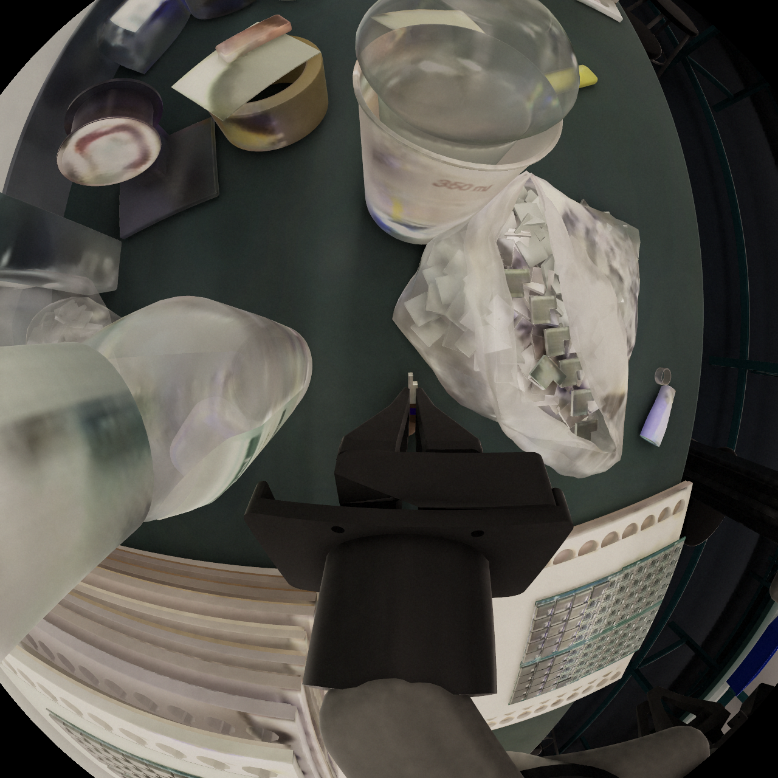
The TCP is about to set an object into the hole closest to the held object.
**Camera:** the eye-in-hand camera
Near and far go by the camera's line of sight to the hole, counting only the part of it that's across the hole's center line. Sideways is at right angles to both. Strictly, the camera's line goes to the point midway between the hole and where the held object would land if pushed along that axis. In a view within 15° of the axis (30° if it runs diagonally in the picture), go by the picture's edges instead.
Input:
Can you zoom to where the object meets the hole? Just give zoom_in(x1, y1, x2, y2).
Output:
zoom_in(360, 350, 460, 450)
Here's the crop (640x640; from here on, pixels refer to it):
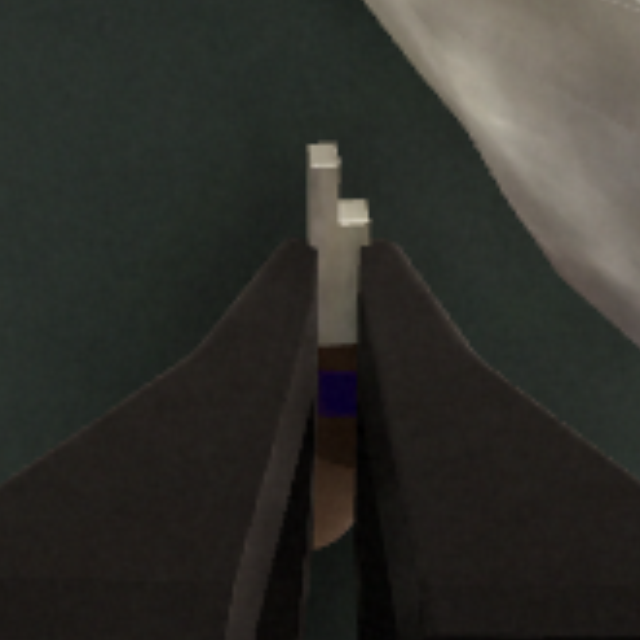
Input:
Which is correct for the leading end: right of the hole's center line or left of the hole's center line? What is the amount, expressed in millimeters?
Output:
4.0 mm left
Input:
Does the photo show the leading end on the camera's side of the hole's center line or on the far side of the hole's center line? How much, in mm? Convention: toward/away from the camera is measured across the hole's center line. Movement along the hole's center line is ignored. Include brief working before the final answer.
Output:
Leading end at (337, 337), hole at (355, 394)
Gap along the axis ≈ 7.2 mm
Pushed straight in, it lands at (324, 361)
Its miss has a component of 12.1 px away from the camera
Scale that way ≈ 10.41 px/mm
Offset = 12.1 / 10.41 = 1.2 mm
Answer: 1.2 mm to the far side
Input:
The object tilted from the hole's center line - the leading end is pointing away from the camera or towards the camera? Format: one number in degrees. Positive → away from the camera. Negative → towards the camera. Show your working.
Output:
Leading end at (337, 337)
20 mm back along its center line: (339, 159)
If it were straight, that would be at (380, 259)
The difference has a component of 78.3 px away from the camera
At about 11.43 px/mm, that's 78.3 / 11.43 = 6.9 mm
Its rear end leans asin(6.9 / 20) = 20° that way, so its leading end points towards the camera
Answer: -20
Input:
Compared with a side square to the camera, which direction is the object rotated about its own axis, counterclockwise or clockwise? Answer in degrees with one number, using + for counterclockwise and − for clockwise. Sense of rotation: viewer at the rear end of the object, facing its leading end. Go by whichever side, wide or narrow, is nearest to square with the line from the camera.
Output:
6
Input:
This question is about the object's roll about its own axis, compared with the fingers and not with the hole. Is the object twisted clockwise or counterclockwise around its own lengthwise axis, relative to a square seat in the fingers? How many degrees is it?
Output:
6 degrees counterclockwise
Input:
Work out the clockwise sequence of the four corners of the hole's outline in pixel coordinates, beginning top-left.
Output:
(323, 374), (387, 377), (387, 414), (323, 411)
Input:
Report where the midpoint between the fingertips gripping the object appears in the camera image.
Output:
(338, 298)
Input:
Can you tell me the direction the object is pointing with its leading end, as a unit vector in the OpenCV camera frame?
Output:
[0.04, 0.75, 0.66]
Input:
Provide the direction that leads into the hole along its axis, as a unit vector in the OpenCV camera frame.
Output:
[-0.10, 0.34, 0.93]
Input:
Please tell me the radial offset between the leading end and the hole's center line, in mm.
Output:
4.2
